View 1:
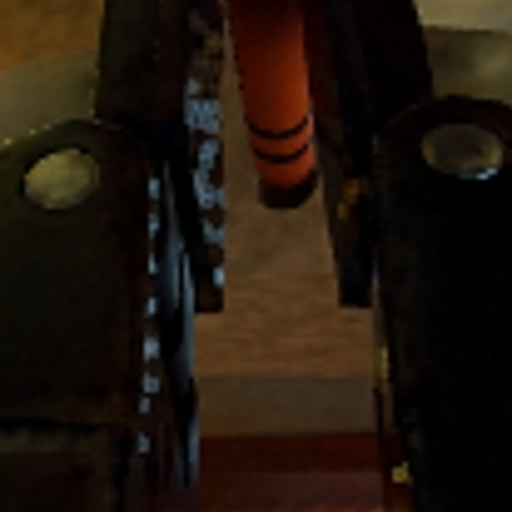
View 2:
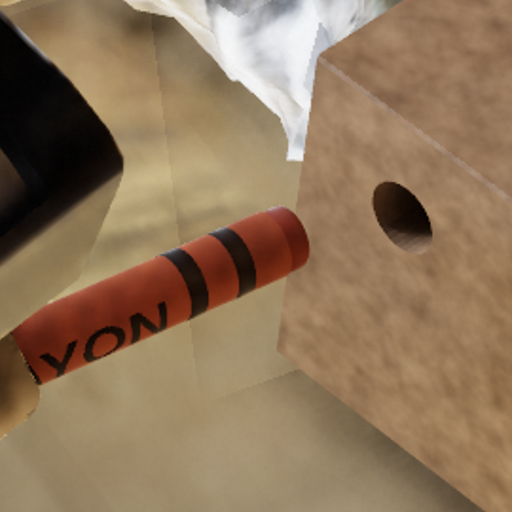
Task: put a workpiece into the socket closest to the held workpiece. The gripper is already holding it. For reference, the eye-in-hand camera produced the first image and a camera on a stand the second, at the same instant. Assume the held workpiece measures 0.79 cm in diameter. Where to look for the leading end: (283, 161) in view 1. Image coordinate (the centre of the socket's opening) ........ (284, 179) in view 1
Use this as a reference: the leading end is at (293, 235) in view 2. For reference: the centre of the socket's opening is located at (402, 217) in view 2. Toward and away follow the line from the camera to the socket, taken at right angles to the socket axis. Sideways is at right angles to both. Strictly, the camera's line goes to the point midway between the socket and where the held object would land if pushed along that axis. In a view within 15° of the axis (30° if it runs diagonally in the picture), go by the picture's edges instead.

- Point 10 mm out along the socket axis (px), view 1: (266, 149)
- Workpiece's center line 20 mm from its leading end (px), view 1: (274, 88)
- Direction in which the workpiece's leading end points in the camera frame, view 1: [0.10, 0.50, 0.86]
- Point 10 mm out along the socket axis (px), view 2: (342, 257)
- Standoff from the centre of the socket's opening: 14.9 mm
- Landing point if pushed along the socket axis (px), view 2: (383, 175)
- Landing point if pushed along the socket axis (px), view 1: (308, 206)
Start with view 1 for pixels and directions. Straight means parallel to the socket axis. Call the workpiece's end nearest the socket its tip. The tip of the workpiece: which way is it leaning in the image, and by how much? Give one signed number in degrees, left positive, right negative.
9.3°
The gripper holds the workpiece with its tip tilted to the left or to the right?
The tip is tilted to the left.
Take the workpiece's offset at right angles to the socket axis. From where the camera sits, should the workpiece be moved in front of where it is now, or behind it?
behind
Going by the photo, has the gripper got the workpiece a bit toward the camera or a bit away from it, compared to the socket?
A bit toward the camera, 5.3 mm.
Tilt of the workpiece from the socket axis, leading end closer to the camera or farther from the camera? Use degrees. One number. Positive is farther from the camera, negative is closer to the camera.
4.9
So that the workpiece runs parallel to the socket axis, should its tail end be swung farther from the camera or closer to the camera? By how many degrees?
4.9° farther
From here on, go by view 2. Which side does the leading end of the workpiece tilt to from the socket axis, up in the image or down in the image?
Down
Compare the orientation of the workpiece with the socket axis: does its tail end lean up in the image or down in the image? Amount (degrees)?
8.6° up
